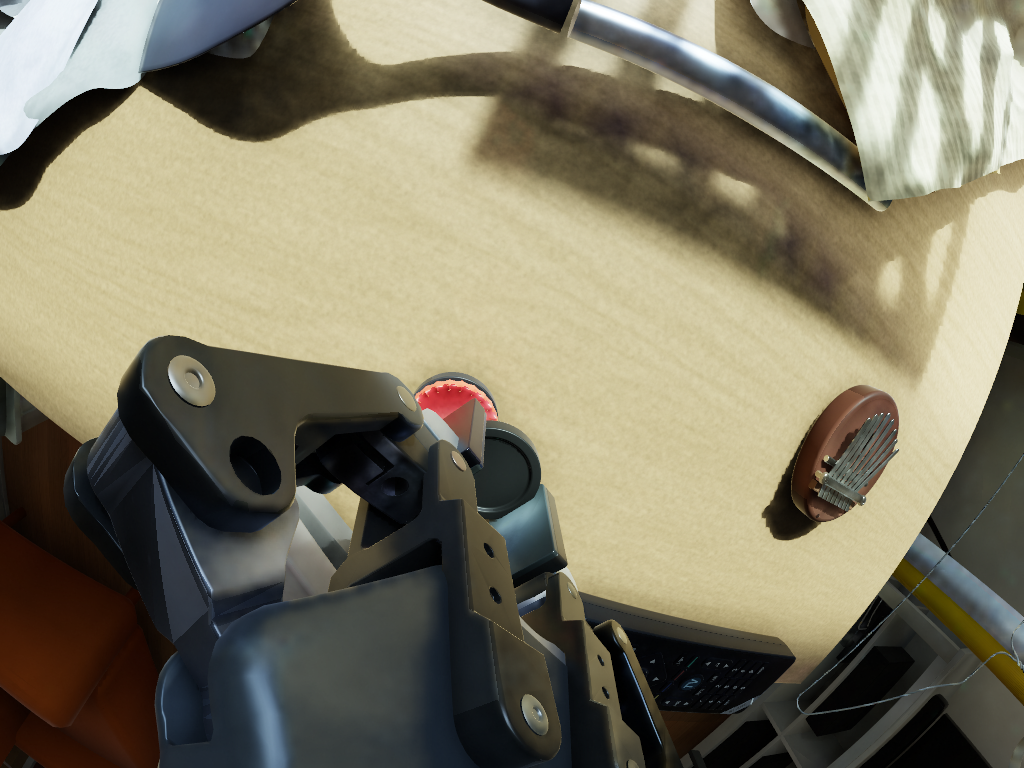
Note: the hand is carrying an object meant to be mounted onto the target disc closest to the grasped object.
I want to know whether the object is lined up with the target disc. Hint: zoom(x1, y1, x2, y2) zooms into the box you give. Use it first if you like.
zoom(340, 280, 630, 570)
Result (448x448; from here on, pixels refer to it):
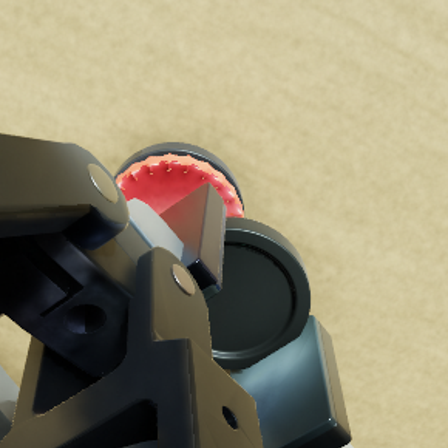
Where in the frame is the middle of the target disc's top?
[171, 233]
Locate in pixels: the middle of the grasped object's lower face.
[230, 288]
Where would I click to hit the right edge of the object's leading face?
[308, 290]
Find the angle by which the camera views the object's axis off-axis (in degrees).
27
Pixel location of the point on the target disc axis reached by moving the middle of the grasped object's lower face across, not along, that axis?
[168, 251]
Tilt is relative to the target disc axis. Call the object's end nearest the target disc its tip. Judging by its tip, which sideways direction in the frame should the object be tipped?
Left
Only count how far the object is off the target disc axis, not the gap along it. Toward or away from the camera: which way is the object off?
Away from the camera
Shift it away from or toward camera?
Toward
